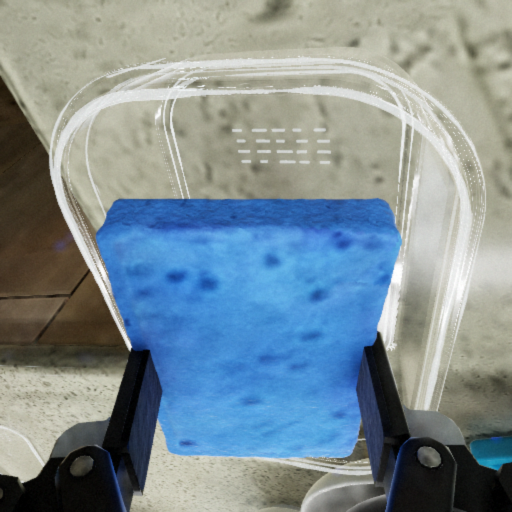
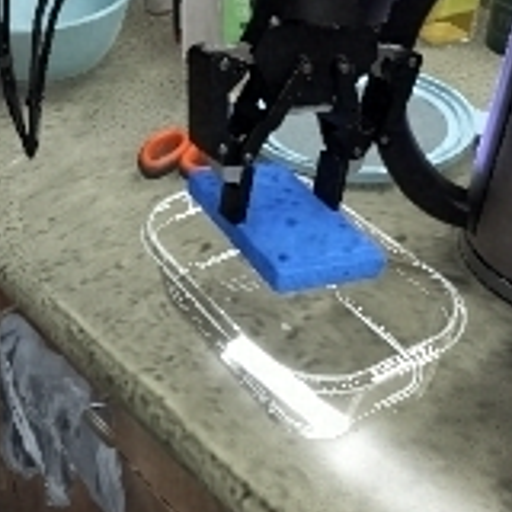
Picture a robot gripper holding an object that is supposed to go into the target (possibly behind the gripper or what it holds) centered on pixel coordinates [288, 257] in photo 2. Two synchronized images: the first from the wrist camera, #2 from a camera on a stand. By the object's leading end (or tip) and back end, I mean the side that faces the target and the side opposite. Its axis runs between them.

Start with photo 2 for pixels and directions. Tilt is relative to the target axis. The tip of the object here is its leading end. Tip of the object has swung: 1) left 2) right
1
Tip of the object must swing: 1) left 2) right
2
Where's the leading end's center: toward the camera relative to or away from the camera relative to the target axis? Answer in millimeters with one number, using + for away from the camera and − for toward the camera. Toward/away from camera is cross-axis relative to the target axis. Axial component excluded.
12.8
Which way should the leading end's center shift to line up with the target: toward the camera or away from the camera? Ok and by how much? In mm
toward, 12.8 mm
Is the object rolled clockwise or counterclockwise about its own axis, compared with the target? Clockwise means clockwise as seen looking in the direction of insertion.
clockwise
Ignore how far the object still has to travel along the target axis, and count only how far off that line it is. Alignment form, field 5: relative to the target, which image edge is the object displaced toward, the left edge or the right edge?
Left edge
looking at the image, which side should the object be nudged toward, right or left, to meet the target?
right
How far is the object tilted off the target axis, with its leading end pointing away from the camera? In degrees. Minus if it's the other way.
-6.2
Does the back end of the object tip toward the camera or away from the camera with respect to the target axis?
away
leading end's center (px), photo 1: (256, 337)
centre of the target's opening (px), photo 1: (263, 342)
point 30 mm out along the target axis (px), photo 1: (241, 415)
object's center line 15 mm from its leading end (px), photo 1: (255, 376)
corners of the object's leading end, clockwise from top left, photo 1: (107, 195), (396, 192), (348, 425), (175, 422)
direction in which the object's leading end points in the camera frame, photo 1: [0.03, -0.66, 0.75]
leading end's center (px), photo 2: (276, 231)
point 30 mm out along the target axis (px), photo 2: (290, 217)
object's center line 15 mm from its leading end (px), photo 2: (282, 210)
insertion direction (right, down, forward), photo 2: [0.11, 0.82, 0.56]
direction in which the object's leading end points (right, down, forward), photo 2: [-0.09, 0.86, 0.51]
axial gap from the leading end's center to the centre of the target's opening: 9.8 mm
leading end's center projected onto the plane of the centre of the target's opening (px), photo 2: (276, 243)
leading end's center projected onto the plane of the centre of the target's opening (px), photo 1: (263, 315)
